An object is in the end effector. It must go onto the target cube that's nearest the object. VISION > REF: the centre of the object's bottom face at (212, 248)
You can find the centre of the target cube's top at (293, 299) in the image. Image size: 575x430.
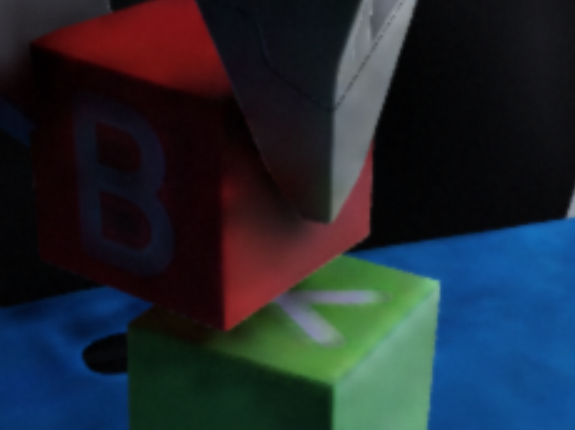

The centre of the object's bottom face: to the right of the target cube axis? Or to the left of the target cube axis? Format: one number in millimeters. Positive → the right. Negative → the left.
-10
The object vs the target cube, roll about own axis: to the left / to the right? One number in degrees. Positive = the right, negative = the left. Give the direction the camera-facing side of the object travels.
-7
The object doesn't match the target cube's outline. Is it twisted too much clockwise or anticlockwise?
clockwise
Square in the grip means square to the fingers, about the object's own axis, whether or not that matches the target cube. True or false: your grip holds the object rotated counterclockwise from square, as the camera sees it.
False
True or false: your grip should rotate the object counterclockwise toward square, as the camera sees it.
True
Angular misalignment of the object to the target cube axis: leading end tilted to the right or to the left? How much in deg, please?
1 degree right
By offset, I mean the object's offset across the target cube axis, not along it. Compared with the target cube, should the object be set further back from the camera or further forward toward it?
Further forward
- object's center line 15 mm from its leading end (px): (211, 145)
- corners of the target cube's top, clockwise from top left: (123, 322), (258, 229), (443, 279), (337, 386)
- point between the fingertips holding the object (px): (195, 175)
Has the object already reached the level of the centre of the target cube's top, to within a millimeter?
no
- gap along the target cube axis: 5 mm
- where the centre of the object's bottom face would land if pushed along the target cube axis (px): (212, 279)
